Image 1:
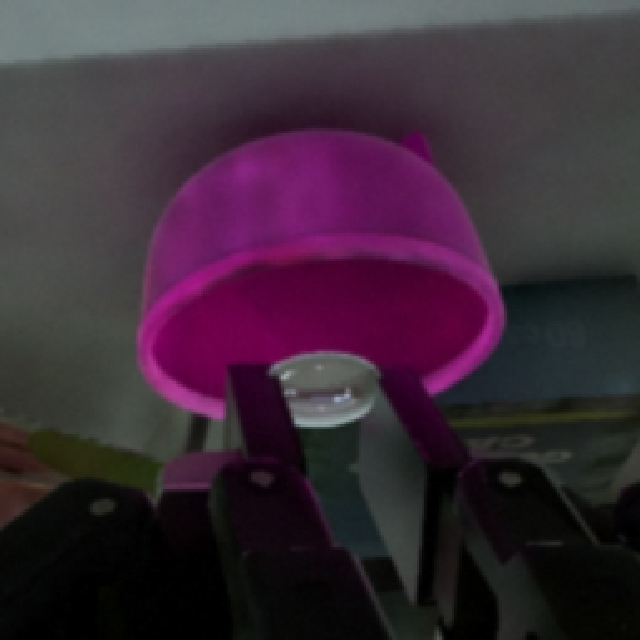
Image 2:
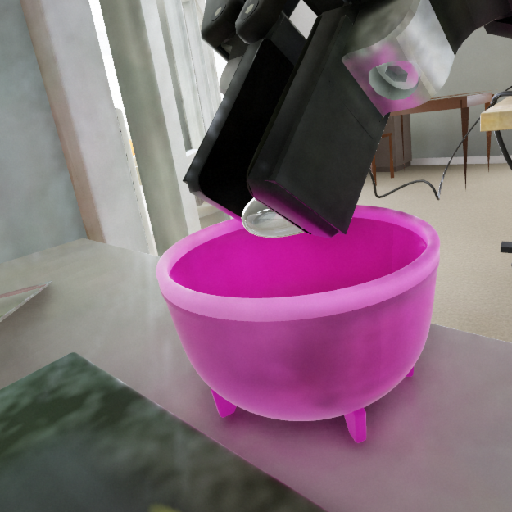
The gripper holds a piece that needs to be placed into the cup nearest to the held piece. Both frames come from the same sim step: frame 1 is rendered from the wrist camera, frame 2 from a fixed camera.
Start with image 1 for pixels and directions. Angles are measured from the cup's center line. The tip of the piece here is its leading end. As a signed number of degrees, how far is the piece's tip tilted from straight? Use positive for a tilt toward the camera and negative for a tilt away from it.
+3°
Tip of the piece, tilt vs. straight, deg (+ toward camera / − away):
3°
